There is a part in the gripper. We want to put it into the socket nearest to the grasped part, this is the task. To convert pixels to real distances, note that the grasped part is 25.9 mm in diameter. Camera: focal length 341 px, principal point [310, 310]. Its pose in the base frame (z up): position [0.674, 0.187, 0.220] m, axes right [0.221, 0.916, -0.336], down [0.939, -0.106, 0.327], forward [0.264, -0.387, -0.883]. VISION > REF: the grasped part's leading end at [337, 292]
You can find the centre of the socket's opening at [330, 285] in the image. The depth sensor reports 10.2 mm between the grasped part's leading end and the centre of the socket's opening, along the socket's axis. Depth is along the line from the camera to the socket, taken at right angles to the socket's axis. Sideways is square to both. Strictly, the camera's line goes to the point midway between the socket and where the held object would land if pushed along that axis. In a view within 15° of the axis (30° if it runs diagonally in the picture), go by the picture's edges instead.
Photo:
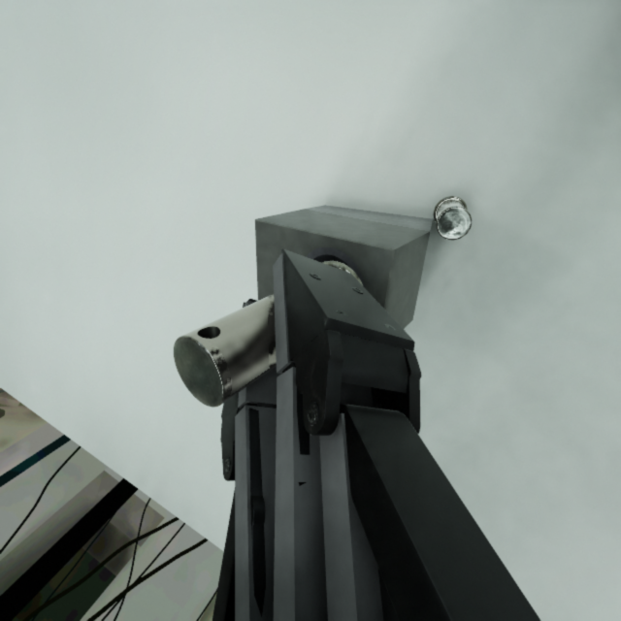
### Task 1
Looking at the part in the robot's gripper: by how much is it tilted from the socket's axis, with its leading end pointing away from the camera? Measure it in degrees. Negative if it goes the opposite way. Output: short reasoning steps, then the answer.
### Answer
Leading end at [337, 292]
50 mm back along its center line: [240, 347]
If it were straight, that would be at [240, 347]
The difference has a component of 0.3 px further from the camera
At about 2.04 px/mm, that's 0.3 / 2.04 = 0.1 mm
Its rear end leans asin(0.1 / 50) = 0° that way
Answer: 0
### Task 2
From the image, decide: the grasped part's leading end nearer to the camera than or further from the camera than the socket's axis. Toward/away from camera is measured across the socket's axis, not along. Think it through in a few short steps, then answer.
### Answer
Leading end at [337, 292], socket at [330, 285]
Gap along the axis ≈ 10.2 mm
Pushed straight in, it lands at [350, 285]
Its miss has a component of 18.5 px nearer to the camera
Scale that way ≈ 1.93 px/mm
Offset = 18.5 / 1.93 = 9.6 mm
Answer: Nearer
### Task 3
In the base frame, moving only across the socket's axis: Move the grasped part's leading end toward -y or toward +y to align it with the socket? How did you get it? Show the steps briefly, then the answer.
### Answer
Move toward the bottom of the picture ≈ -3.8 mm, along [0.94, 0.34, 0.11]
Move further from the camera ≈ 9.6 mm, along [0.35, -0.89, -0.28]
y: -3.8 × 0.34 + 9.6 × -0.89 = -9.8 mm
Answer: -y
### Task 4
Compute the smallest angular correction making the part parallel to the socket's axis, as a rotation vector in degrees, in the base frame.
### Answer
[0, 0, 0]
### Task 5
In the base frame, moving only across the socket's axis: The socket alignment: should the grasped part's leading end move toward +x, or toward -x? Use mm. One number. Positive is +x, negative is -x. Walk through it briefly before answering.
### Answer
Move toward the bottom of the picture ≈ -3.8 mm, along [0.94, 0.34, 0.11]
Move further from the camera ≈ 9.6 mm, along [0.35, -0.89, -0.28]
x: -3.8 × 0.94 + 9.6 × 0.35 = -0.2 mm
Answer: -0.2
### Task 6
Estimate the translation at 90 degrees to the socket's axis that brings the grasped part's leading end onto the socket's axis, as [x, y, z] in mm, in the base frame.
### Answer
[-0.2, -9.8, -3.1]
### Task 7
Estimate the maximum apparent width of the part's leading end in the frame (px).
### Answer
67 px
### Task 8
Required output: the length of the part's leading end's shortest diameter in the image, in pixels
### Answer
53 px
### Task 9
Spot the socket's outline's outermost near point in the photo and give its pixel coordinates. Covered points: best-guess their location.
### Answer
[353, 272]
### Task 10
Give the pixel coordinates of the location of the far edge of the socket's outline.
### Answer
[309, 297]
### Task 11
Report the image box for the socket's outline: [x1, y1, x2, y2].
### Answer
[304, 254, 358, 315]
